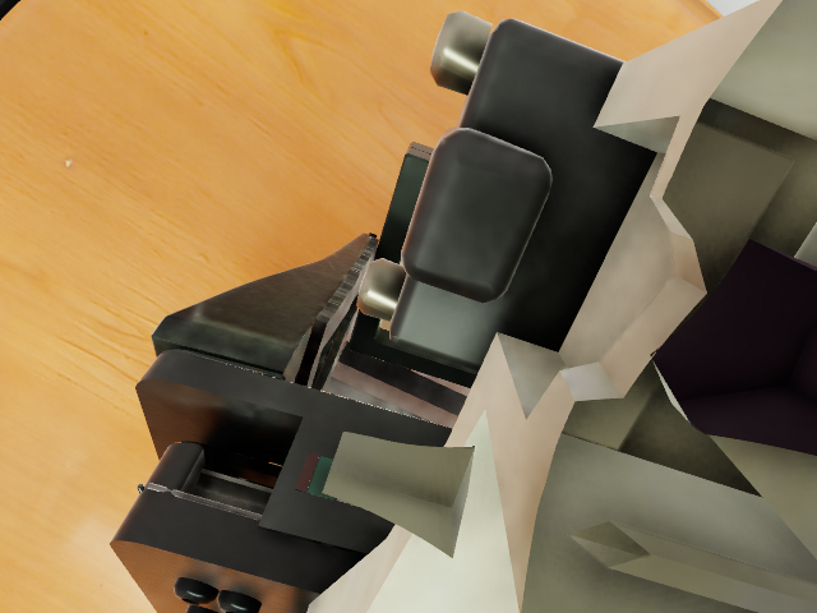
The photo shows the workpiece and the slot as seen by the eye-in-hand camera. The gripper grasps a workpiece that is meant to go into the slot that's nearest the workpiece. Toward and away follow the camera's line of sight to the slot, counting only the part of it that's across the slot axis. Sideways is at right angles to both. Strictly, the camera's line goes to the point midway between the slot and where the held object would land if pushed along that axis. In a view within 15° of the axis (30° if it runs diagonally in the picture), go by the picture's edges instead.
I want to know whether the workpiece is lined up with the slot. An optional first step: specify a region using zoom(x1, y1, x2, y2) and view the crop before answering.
zoom(200, 220, 570, 590)
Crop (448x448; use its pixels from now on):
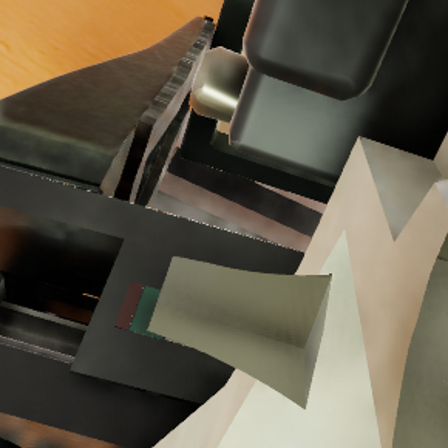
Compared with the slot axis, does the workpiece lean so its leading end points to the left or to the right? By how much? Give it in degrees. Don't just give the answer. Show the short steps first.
Leading end at [295, 179]
10 mm back along its center line: [306, 155]
If it were straight, that would be at [311, 153]
The difference has a component of 3.1 px to the left
At about 3.51 px/mm, that's 3.1 / 3.51 = 0.9 mm
Its back end leans asin(0.9 / 10) = 5° that way, so its leading end points to the right
Answer: Right, 5°
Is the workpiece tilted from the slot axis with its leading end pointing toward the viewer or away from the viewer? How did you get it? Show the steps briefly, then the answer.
If it were straight, the workpiece would be seen about 63° from end-on
It's seen about 51° from end-on
Its back end leans 63 - 51 = 12° toward the viewer, so its leading end points away from the viewer
Answer: Away
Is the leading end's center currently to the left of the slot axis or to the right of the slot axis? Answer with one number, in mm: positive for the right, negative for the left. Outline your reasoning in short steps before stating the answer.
Leading end at [295, 179], slot at [278, 207]
Gap along the axis ≈ 11.4 mm
Pushed straight in, it lands at [277, 207]
Its miss has a component of 0.6 px to the left
Scale that way ≈ 3.32 px/mm
Offset = 0.6 / 3.32 = 0.2 mm
Answer: -0.2
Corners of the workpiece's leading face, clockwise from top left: [187, 129], [402, 199], [407, 231], [177, 157]
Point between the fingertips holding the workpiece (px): [337, 80]
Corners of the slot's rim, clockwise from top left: [176, 146], [376, 238], [383, 270], [166, 171]
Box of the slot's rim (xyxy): [166, 146, 383, 270]
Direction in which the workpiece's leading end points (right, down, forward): [-0.29, 0.78, 0.56]
